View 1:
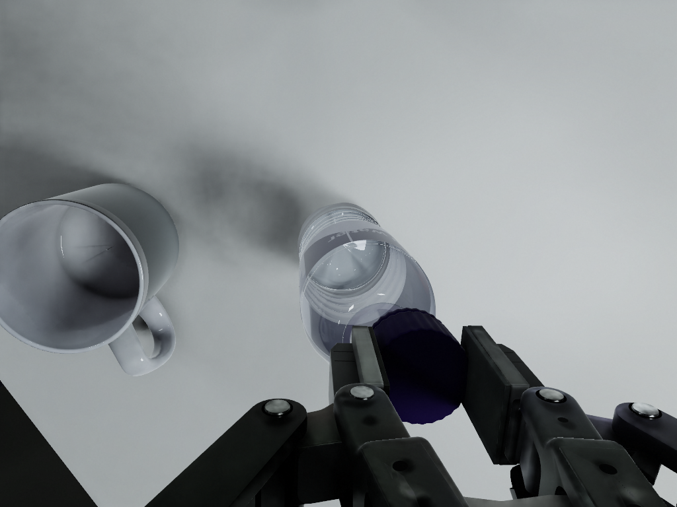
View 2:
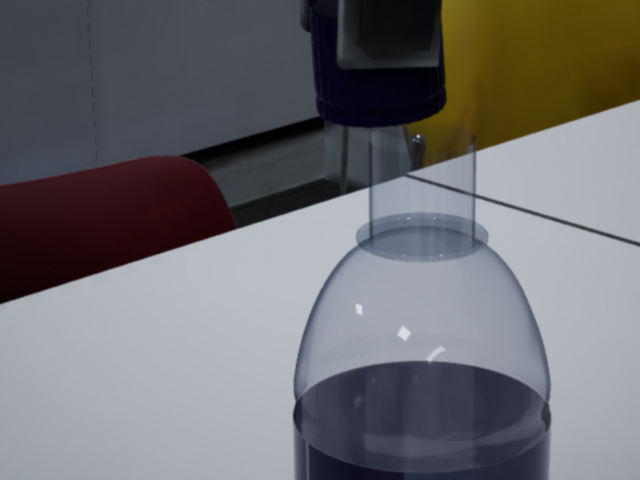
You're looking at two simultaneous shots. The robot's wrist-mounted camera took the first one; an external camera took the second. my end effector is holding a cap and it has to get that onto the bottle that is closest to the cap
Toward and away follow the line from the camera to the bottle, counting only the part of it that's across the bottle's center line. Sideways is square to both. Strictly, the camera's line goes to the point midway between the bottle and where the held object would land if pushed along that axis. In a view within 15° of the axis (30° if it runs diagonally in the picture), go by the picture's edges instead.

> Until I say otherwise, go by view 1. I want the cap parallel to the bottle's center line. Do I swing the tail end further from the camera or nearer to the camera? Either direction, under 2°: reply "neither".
Further
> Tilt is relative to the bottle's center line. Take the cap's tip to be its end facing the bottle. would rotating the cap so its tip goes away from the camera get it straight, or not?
no
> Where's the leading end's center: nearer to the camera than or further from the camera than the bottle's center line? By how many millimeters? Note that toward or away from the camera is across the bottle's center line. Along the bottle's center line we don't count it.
6.6 mm nearer
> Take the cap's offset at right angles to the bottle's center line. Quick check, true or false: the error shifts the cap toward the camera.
True
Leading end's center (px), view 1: [406, 350]
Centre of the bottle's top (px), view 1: [382, 341]
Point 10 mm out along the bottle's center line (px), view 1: [386, 351]
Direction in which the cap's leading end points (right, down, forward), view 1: [-0.06, -0.15, 0.99]
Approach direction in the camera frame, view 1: [-0.08, -0.22, 0.97]
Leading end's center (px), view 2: [381, 107]
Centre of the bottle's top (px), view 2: [422, 233]
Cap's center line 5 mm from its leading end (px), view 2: [380, 87]
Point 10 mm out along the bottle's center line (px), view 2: [422, 193]
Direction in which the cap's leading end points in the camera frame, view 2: [0.08, 0.92, 0.38]
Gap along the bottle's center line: 30.5 mm
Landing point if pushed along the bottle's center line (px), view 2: [382, 232]
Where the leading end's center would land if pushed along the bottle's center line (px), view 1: [390, 319]
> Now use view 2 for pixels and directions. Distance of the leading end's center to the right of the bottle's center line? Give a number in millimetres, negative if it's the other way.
-9.3
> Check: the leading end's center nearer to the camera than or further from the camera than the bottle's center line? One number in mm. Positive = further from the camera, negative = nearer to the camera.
0.4
